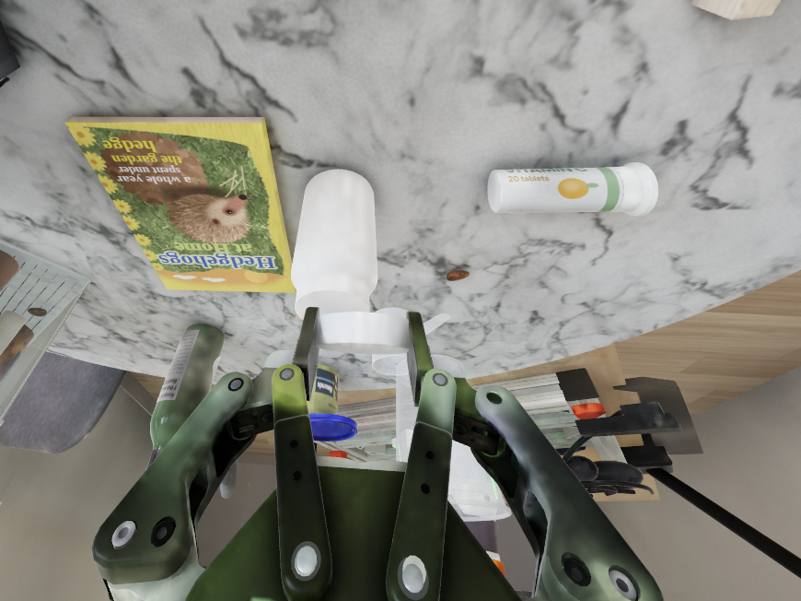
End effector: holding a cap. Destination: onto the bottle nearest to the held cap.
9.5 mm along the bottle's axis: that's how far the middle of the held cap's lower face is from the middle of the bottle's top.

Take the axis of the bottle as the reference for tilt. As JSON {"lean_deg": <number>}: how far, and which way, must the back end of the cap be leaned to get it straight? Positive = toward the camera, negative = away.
{"lean_deg": 18}
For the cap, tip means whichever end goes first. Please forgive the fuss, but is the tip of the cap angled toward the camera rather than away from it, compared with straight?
Yes
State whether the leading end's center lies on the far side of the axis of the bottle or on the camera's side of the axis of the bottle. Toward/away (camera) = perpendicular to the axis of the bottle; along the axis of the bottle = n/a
camera's side
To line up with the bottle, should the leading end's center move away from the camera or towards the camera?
away
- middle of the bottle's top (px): [332, 310]
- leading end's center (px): [363, 321]
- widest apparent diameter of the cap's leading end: 94 px
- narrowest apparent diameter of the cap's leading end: 17 px
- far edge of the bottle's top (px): [332, 329]
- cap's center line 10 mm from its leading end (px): [363, 342]
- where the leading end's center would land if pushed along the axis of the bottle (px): [363, 303]
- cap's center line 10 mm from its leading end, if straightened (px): [363, 340]
